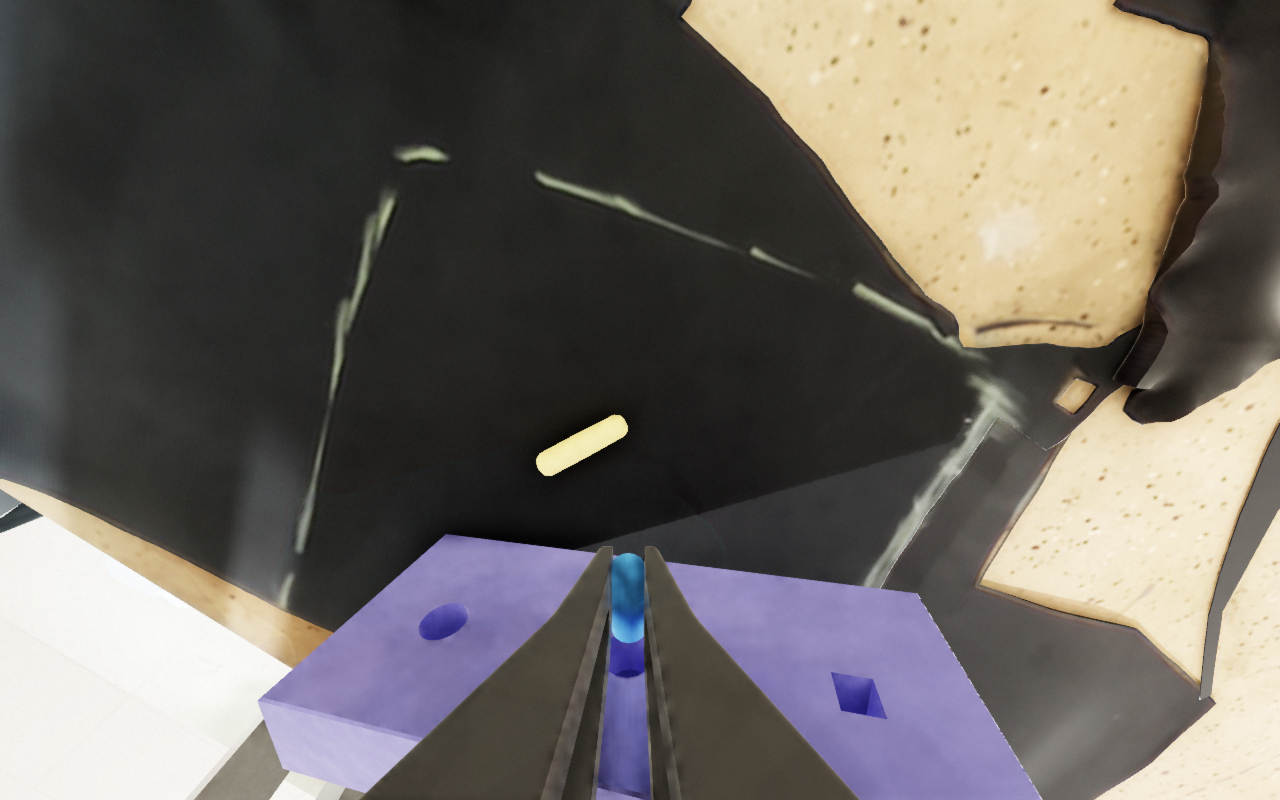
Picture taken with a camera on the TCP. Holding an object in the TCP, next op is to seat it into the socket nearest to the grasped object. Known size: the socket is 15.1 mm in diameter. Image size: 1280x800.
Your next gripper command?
Tilt the object's rear end 9° away from the viewer, pivoting on its leading end. Shift the object 4.0 mm away from the viewer. Then push it straight in.
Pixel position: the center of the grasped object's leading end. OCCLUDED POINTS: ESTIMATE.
(629, 629)
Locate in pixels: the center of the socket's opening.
(627, 653)
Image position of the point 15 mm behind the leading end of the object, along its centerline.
(628, 591)
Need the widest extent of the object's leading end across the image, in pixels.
34
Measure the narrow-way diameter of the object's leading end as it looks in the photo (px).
32
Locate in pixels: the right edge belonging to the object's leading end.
(646, 628)
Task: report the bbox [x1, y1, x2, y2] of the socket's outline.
[602, 631, 653, 678]
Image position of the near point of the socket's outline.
(628, 678)
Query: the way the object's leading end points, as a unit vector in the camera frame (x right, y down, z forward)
[0.01, 0.91, 0.42]
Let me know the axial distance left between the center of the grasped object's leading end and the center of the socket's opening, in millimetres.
12.7
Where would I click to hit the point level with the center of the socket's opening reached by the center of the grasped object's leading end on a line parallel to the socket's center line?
(630, 665)
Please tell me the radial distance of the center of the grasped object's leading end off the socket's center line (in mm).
4.0
